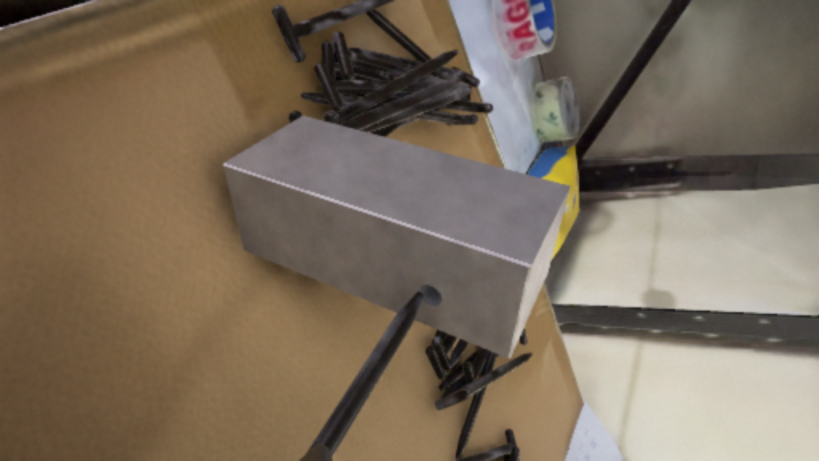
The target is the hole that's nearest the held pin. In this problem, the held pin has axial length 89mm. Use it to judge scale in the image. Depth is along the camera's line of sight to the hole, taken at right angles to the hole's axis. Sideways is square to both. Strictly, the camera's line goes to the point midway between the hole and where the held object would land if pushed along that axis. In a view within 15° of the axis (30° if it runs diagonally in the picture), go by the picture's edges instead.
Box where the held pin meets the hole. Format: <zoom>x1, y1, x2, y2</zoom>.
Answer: <zoom>320, 250, 480, 410</zoom>
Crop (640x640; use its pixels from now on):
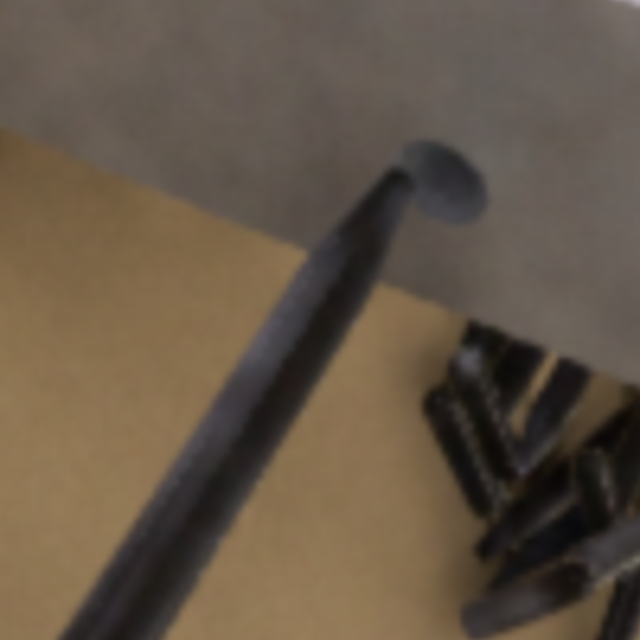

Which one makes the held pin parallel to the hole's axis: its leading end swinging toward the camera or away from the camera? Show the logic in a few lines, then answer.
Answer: Leading end at (404, 172)
30 mm back along its center line: (151, 576)
If it were straight, that would be at (150, 527)
The difference has a component of 48.5 px away from the camera
At about 8.88 px/mm, that's 48.5 / 8.88 = 5.5 mm
Its rear end leans asin(5.5 / 30) = 11° that way, so its leading end points toward the camera
Final answer: away

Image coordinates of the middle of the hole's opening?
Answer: (440, 183)

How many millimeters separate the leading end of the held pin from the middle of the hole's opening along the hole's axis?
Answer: 1.3 mm

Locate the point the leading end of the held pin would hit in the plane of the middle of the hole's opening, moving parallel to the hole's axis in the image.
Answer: (413, 160)

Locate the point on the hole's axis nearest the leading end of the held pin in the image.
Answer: (431, 196)
